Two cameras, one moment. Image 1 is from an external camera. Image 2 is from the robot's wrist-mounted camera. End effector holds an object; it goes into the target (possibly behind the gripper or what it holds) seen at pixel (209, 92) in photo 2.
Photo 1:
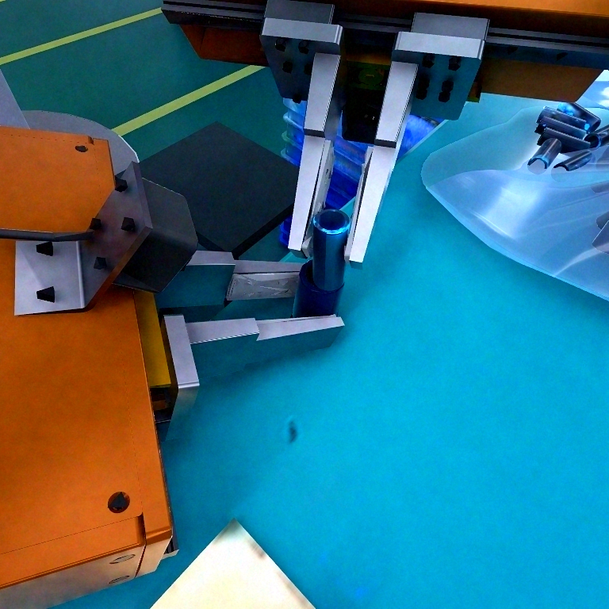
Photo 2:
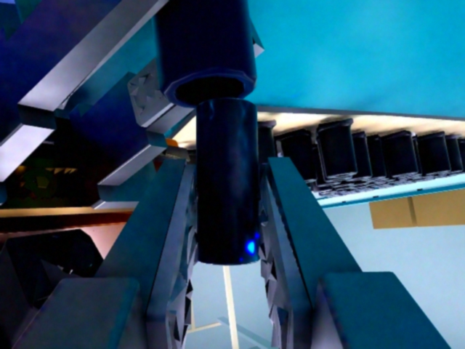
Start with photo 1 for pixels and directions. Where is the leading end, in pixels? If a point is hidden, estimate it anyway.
(328, 278)
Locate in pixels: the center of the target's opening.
(322, 274)
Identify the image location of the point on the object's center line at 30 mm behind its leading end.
(331, 222)
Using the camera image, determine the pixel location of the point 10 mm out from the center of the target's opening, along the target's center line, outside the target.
(326, 257)
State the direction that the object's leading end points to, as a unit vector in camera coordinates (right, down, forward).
[0.02, 0.58, 0.81]
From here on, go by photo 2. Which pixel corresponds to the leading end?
(226, 107)
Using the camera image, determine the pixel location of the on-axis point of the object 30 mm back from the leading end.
(228, 255)
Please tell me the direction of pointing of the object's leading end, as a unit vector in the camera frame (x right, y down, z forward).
[-0.02, -0.99, 0.11]
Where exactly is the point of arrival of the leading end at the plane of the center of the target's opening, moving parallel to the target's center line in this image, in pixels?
(225, 97)
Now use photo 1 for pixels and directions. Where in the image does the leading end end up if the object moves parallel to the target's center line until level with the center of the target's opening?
(328, 282)
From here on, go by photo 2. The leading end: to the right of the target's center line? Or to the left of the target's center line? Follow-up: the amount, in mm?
right, 3 mm
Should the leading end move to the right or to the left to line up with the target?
left
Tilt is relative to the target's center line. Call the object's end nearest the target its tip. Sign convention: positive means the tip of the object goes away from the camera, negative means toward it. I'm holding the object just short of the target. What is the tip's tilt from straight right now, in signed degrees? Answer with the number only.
-2.4
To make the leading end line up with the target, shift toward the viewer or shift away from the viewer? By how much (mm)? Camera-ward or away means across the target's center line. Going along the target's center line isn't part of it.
toward, 3 mm
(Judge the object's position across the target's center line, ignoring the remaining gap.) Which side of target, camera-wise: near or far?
Far.
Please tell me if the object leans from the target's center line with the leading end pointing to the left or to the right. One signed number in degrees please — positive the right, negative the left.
6.1
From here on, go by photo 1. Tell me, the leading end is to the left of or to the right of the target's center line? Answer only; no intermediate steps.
right
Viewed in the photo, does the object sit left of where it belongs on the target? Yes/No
No
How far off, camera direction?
3 mm too close to the camera.
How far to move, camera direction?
3 mm away from the camera.
